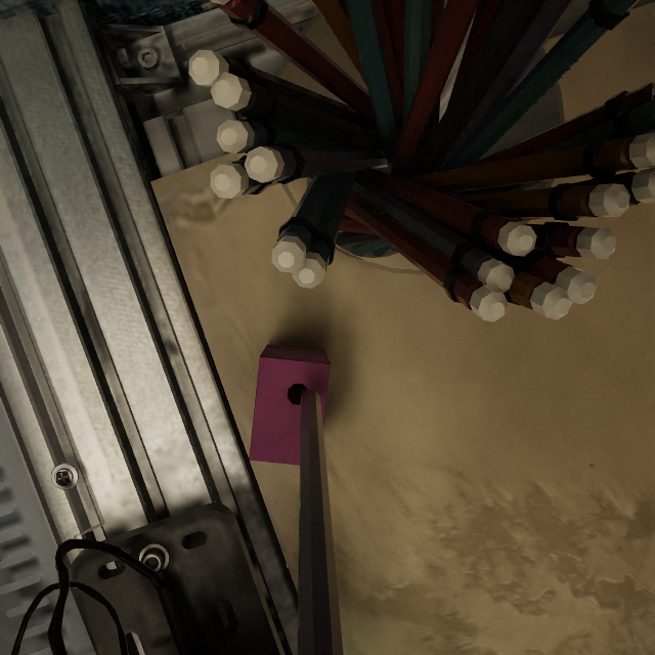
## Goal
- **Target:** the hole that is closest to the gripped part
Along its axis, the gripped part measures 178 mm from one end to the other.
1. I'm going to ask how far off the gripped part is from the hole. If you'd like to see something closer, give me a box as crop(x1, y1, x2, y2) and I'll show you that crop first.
crop(250, 370, 360, 480)
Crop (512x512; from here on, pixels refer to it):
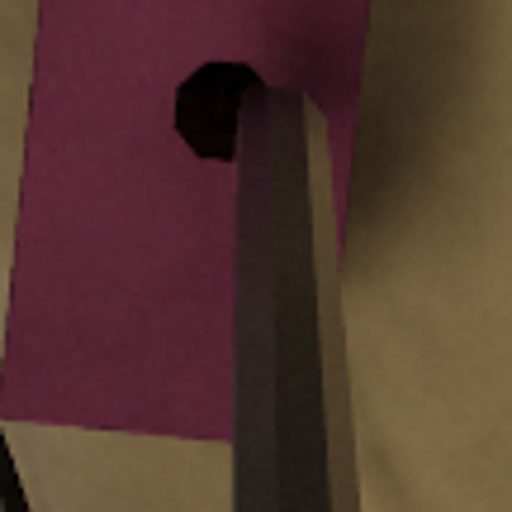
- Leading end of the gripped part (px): [280, 128]
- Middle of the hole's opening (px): [224, 111]
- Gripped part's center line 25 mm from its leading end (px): [284, 225]
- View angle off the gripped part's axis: 15.4°
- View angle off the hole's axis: 8.4°
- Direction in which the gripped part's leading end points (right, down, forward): [-0.03, -0.17, 0.98]

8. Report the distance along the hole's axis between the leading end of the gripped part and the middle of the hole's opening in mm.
Hard to tell from nearly end-on: about 0 to 16 mm. A side view would settle it.
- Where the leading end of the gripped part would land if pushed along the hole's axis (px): [279, 112]
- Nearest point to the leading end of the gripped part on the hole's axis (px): [223, 126]
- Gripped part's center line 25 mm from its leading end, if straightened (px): [284, 183]

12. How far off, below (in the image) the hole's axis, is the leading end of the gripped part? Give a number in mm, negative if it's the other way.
0

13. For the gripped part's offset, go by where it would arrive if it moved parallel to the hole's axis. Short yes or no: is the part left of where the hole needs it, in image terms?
No

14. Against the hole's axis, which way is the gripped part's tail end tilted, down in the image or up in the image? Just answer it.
Down

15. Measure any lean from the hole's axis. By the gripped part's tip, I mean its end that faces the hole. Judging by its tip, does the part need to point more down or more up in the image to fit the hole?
down
